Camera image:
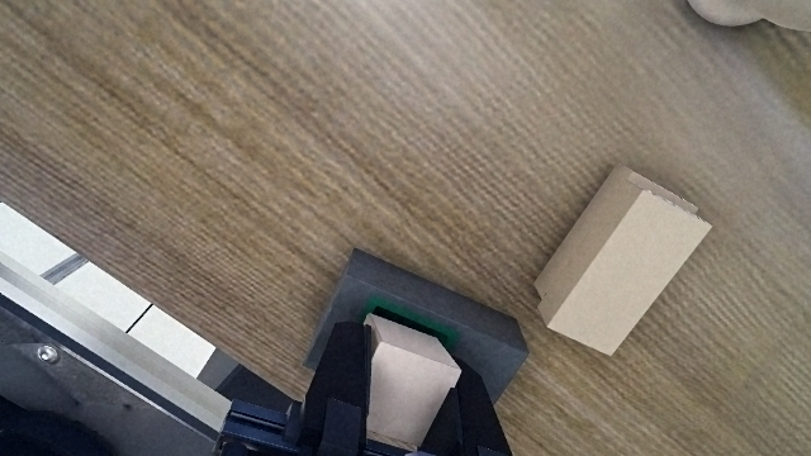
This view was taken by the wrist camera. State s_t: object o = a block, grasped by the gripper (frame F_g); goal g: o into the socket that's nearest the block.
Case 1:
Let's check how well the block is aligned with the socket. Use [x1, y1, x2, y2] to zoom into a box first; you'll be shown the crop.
[280, 250, 480, 450]
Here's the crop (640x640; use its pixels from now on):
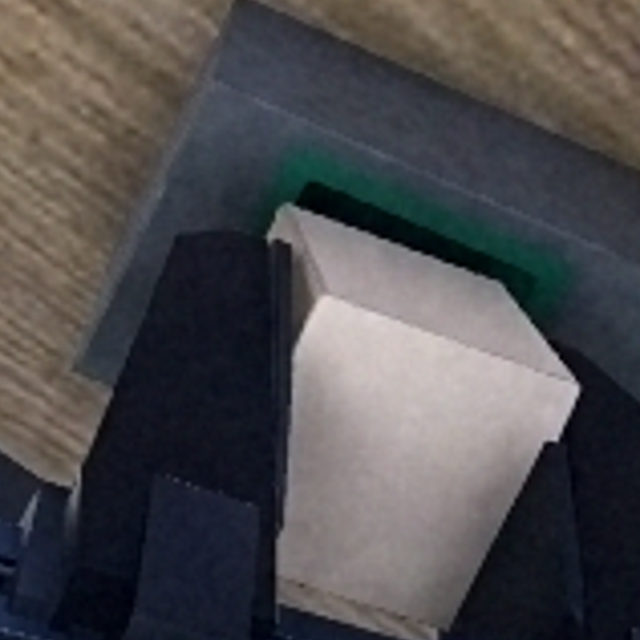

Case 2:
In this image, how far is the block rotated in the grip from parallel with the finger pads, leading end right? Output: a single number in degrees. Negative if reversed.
0

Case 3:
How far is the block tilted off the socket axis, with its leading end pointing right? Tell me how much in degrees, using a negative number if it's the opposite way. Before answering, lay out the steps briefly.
Leading end at (347, 354)
20 mm back along its center line: (380, 427)
If it were straight, that would be at (339, 468)
The difference has a component of 37.9 px right
At about 9.37 px/mm, that's 37.9 / 9.37 = 4.0 mm
Its tail end leans asin(4.0 / 20) = 12° that way, so its leading end points left
=> -12

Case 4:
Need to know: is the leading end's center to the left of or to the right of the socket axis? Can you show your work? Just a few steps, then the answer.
Leading end at (347, 354), socket at (371, 324)
Gap along the axis ≈ 6.0 mm
Pushed straight in, it lands at (349, 324)
Its miss has a component of 21.7 px left
Scale that way ≈ 8.14 px/mm
Offset = 21.7 / 8.14 = 2.7 mm
=> Left

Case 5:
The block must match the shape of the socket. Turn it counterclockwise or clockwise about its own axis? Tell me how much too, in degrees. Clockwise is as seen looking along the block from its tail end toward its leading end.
0 deg

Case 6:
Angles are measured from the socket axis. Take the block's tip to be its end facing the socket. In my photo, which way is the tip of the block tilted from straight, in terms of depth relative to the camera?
Away from the camera

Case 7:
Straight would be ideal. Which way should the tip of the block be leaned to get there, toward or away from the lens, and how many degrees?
Toward the lens, 14°

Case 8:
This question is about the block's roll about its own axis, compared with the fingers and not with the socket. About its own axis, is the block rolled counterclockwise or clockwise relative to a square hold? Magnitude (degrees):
1 deg clockwise

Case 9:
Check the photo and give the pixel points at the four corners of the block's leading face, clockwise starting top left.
(281, 200), (506, 283), (410, 501), (182, 426)

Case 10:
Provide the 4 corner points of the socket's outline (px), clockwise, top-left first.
(305, 176), (543, 277), (432, 460), (204, 369)

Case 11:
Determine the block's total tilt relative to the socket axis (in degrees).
18
